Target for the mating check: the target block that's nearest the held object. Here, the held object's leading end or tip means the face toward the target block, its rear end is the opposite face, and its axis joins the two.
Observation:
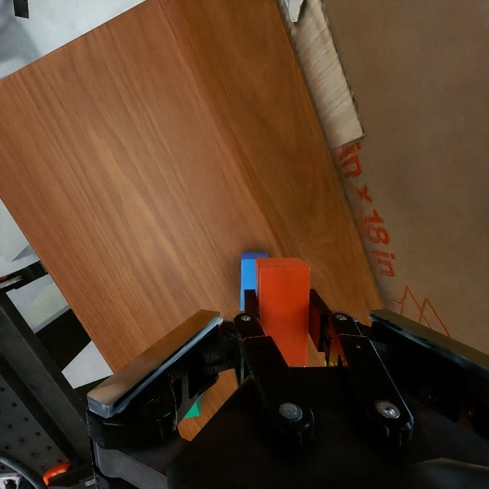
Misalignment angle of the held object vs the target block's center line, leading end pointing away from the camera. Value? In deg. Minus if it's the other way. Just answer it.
6

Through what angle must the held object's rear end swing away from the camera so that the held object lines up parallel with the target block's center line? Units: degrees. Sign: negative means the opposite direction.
6

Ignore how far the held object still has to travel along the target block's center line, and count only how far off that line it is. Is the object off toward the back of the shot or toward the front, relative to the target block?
Toward the front

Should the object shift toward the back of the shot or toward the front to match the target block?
Toward the back
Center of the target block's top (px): x=254, y=287
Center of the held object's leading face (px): x=276, y=300
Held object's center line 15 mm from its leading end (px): x=279, y=308
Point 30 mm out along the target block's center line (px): x=256, y=299
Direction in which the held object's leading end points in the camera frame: [-0.01, -0.12, 0.99]
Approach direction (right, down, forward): [0.00, -0.22, 0.98]

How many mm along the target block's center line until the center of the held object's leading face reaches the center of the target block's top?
Hard to tell at this size: roughly 72 to 100 mm. A closer look would settle it.
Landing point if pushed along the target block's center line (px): x=265, y=263
